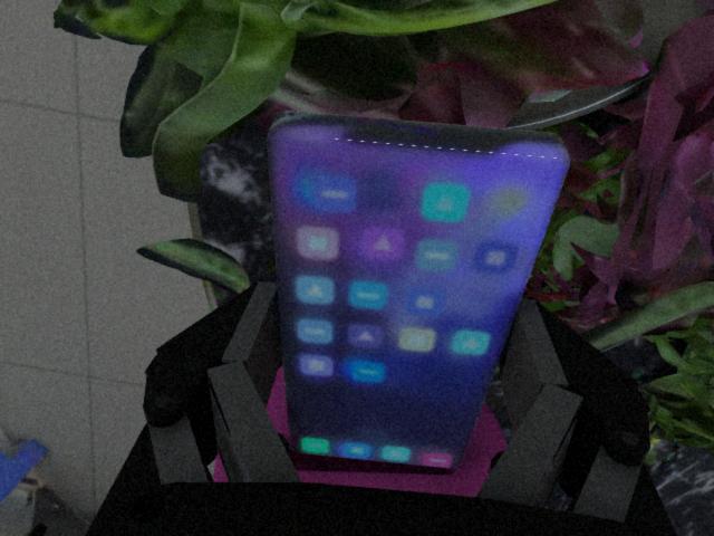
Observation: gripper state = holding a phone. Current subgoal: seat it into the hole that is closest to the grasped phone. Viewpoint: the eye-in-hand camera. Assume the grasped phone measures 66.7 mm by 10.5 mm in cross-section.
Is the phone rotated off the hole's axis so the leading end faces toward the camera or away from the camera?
away

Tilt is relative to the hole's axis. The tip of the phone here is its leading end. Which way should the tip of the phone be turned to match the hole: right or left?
Right

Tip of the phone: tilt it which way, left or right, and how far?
4° to the right

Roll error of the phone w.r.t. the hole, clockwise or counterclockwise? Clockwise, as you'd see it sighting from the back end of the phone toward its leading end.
clockwise

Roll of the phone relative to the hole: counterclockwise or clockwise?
clockwise

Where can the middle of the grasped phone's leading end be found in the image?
[374, 450]

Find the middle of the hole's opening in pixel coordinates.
[362, 453]

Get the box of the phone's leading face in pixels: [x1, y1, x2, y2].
[290, 430, 458, 470]

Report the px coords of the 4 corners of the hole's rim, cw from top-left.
[275, 433], [452, 438], [456, 475], [269, 469]

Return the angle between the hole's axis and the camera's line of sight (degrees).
30°

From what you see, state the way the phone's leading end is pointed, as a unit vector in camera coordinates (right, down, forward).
[-0.05, 0.74, 0.67]

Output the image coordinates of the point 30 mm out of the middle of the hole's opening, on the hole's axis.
[361, 408]

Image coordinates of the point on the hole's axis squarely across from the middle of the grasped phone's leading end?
[362, 450]
